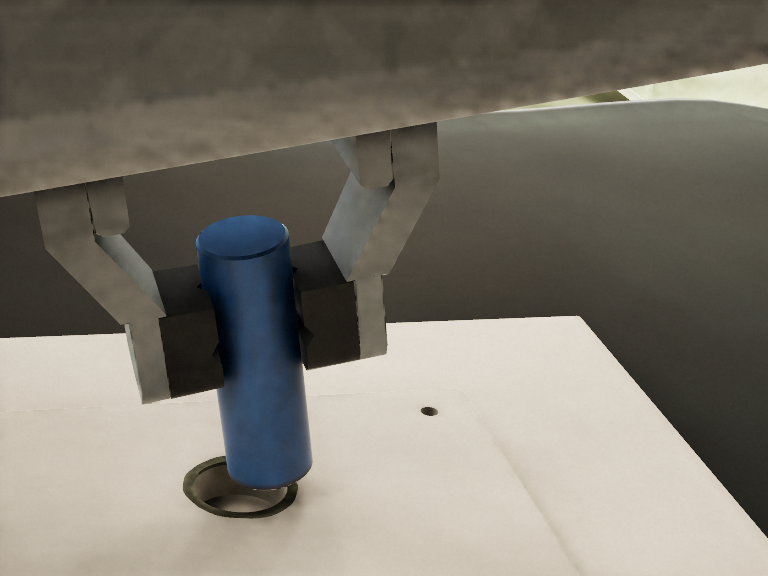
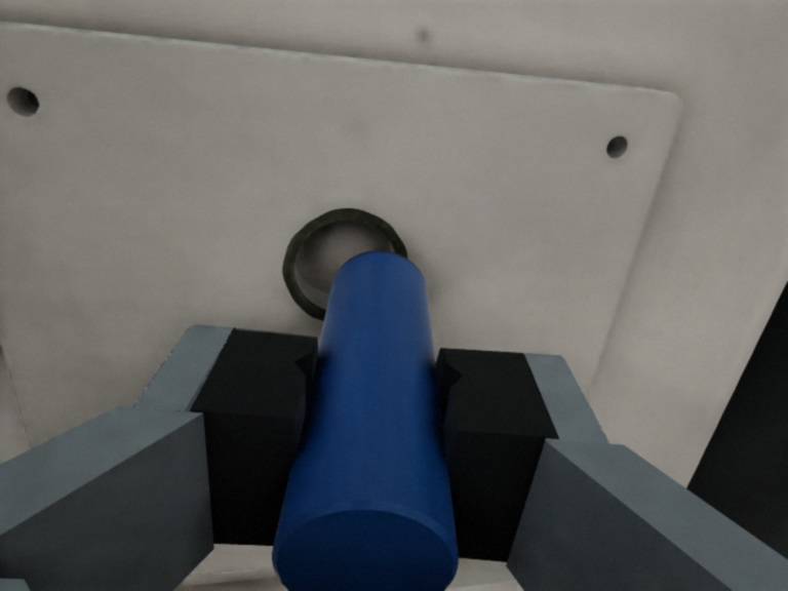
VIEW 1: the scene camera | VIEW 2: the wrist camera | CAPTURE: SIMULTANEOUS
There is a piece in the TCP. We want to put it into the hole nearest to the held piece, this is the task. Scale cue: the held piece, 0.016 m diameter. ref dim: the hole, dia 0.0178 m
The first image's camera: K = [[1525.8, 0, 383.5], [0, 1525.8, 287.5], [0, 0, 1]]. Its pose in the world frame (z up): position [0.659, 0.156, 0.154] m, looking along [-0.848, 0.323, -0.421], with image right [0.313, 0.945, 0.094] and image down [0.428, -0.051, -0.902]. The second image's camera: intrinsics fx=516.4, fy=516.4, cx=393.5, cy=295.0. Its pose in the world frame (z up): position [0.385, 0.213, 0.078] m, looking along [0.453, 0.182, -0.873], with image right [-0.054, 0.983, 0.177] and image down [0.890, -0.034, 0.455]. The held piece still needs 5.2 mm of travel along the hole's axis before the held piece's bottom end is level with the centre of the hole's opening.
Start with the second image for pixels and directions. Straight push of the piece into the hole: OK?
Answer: No. Tilt the piece's tail end 10° right, pivoting on its leading end. Move the piece 4.3 mm left and 3.4 mm towards the camera. Then slide it straight in.
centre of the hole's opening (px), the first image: (240, 485)
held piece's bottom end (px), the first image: (270, 465)
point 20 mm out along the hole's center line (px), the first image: (246, 393)
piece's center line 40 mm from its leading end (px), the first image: (247, 280)
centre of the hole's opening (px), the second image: (346, 269)
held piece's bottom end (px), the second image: (379, 292)
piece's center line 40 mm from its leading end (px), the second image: (369, 483)
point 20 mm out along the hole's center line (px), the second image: (360, 328)
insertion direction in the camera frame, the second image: [-0.18, -0.45, 0.87]
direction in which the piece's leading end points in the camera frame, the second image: [0.00, -0.48, 0.88]
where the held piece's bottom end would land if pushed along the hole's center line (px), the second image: (374, 279)
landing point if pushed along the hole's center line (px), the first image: (268, 489)
